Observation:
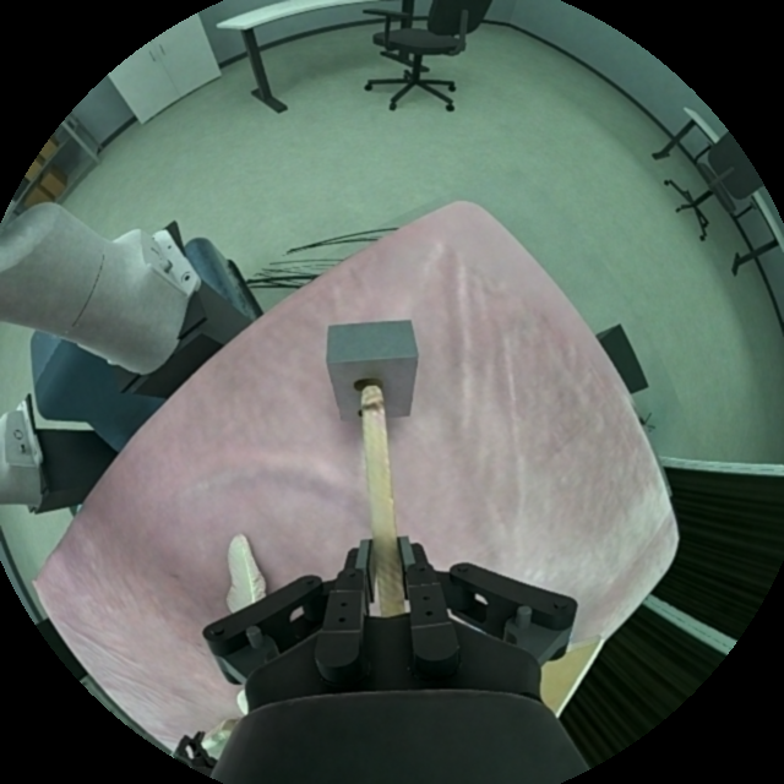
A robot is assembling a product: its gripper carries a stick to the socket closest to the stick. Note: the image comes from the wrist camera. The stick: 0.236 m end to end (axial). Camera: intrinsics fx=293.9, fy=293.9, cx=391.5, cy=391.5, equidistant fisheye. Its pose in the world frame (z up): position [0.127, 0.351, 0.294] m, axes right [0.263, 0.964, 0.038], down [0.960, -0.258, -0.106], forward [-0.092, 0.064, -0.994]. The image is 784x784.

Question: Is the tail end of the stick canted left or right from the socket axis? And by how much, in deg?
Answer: 0°
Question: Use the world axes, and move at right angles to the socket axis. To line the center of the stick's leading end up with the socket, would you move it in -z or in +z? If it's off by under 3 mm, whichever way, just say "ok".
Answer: ok
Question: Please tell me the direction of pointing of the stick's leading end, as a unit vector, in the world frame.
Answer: [-0.94, 0.17, -0.28]
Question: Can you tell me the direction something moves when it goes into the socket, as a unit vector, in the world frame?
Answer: [-0.87, 0.15, -0.46]
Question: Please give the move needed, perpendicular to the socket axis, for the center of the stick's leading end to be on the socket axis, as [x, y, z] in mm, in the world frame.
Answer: [-0.4, -2.2, -0.1]
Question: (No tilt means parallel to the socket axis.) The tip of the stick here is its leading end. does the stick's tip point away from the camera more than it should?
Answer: no
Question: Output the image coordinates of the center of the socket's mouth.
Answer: (367, 385)
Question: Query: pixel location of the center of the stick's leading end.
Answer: (371, 387)
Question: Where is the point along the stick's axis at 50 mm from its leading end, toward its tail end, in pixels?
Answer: (377, 461)
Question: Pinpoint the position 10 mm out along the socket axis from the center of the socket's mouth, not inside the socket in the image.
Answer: (368, 397)
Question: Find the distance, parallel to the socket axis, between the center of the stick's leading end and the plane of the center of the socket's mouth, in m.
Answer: 0.0026 m
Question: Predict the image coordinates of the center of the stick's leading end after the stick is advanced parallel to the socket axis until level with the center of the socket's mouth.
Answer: (371, 384)
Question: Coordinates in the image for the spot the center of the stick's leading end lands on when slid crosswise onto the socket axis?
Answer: (368, 388)
